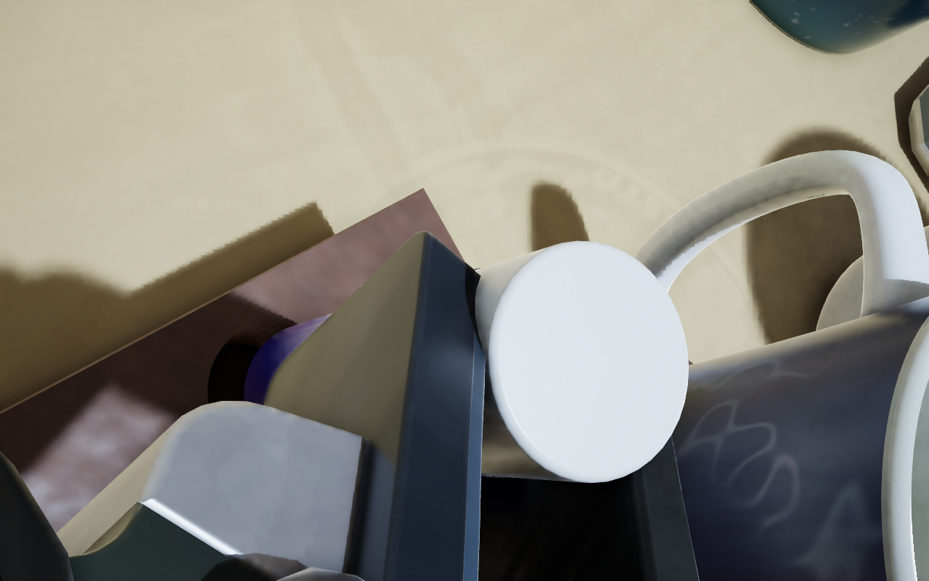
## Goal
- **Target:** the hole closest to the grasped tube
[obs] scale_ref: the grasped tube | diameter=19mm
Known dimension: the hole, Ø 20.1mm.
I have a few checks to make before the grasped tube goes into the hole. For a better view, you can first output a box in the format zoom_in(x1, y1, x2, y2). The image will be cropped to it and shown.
zoom_in(80, 31, 630, 581)
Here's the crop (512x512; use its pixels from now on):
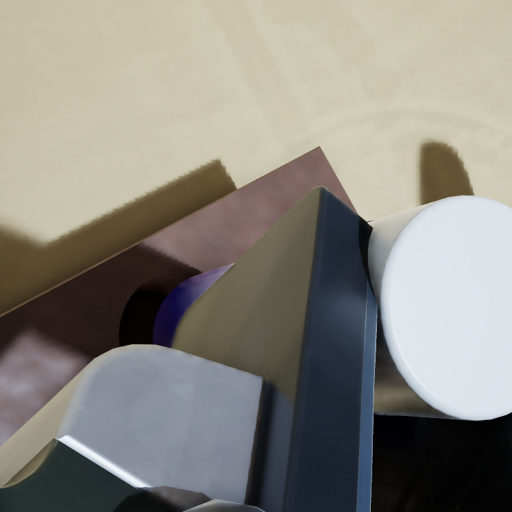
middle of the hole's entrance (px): (184,337)
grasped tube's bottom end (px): (216,337)
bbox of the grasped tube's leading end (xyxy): [152, 272, 276, 402]
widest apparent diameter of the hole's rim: 135 px
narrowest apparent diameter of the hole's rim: 124 px
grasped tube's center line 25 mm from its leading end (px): (283,329)
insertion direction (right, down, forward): [-0.55, 0.24, 0.80]
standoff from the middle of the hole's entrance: 5.4 mm
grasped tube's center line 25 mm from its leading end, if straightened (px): (301,305)
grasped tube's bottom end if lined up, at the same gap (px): (199,331)
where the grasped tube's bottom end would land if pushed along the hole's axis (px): (201,342)

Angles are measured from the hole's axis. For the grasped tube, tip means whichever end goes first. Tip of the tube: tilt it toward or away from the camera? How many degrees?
Toward, 8°

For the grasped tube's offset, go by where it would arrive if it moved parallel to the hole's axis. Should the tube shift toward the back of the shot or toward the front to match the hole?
Toward the front

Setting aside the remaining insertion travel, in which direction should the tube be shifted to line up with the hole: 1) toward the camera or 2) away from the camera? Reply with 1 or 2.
1

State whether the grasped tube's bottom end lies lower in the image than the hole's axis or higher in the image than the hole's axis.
lower

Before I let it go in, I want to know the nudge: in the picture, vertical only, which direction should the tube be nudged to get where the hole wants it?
Up

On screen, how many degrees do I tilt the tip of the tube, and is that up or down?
4°, down

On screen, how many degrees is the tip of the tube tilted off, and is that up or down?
4°, up
